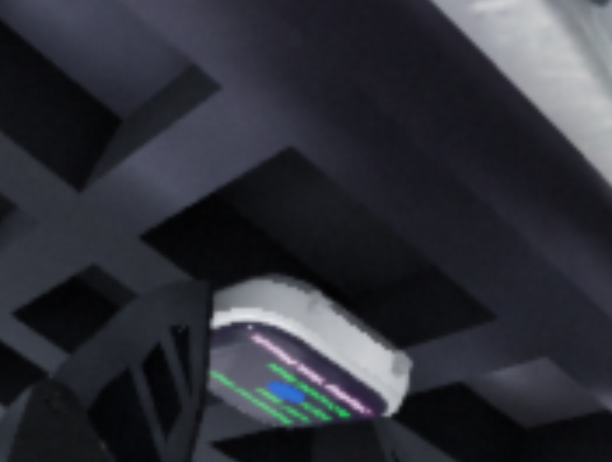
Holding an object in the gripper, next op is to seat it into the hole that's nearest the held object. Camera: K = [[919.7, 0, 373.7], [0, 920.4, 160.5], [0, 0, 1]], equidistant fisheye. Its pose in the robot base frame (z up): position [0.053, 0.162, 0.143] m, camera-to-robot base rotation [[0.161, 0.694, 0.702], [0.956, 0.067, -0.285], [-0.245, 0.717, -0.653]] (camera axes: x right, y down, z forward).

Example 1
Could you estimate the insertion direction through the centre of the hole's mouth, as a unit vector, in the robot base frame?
[0.00, 0.00, -1.00]
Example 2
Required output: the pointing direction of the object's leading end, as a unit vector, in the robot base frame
[-0.06, 0.08, -1.00]
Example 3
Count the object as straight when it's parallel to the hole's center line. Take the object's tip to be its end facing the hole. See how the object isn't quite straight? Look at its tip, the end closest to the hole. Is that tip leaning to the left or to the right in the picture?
Right
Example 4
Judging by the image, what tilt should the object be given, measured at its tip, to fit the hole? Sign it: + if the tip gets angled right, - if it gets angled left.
-2°
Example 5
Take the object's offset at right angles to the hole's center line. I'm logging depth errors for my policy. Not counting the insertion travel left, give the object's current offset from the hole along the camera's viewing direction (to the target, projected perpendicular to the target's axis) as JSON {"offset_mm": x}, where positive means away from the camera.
{"offset_mm": -3.5}
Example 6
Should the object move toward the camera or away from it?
away
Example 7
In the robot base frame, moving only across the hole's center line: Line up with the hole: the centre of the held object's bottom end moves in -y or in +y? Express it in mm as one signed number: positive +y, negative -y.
-1.1
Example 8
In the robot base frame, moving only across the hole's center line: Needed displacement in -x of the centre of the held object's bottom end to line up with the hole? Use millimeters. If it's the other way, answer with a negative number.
-3.3
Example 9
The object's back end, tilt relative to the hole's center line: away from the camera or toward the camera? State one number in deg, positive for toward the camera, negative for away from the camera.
-5
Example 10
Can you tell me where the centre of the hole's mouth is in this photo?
[311, 277]
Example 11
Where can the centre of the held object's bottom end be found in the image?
[290, 329]
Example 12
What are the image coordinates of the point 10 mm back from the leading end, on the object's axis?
[271, 374]
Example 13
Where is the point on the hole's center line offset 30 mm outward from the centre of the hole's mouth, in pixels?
[265, 406]
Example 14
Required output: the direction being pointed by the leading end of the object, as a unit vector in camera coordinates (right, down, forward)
[0.31, -0.75, 0.58]
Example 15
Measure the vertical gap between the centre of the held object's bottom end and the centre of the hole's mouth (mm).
14.8 mm
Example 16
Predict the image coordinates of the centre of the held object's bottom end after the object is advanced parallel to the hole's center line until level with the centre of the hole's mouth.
[312, 268]
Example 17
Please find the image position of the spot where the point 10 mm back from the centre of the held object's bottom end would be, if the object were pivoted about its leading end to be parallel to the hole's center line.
[274, 373]
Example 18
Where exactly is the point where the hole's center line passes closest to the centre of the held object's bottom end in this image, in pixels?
[289, 338]
